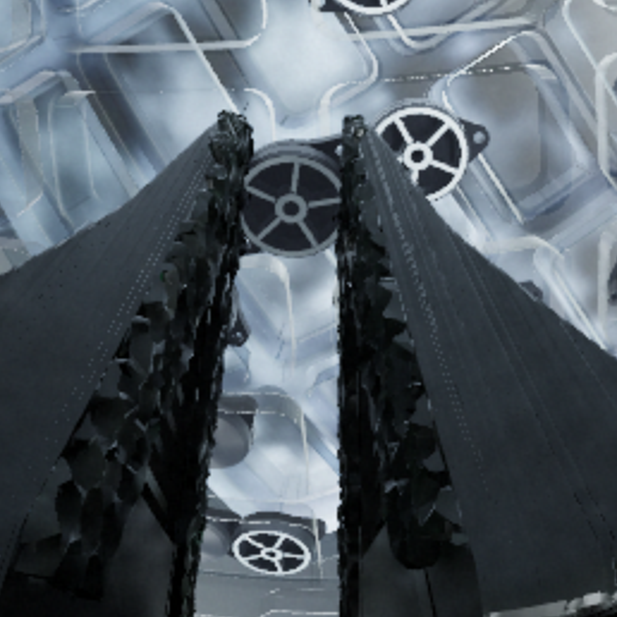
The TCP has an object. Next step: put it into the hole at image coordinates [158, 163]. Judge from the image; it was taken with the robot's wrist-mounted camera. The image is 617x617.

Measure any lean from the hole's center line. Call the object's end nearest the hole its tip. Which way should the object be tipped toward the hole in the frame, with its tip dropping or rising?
dropping

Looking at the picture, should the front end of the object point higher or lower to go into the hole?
lower

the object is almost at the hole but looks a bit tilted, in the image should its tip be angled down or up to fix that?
its tip should be angled down.

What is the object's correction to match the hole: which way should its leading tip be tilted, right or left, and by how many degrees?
Right, 4.5 degrees

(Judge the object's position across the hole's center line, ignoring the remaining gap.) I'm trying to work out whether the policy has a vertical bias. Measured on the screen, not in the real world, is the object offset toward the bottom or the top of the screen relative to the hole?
Bottom

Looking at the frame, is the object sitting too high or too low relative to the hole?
Too low

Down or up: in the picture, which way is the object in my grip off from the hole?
down

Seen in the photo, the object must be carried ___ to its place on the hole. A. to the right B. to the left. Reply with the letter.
B

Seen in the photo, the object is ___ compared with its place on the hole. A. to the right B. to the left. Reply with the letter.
A

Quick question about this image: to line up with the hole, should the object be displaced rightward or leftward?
It should be displaced leftward.
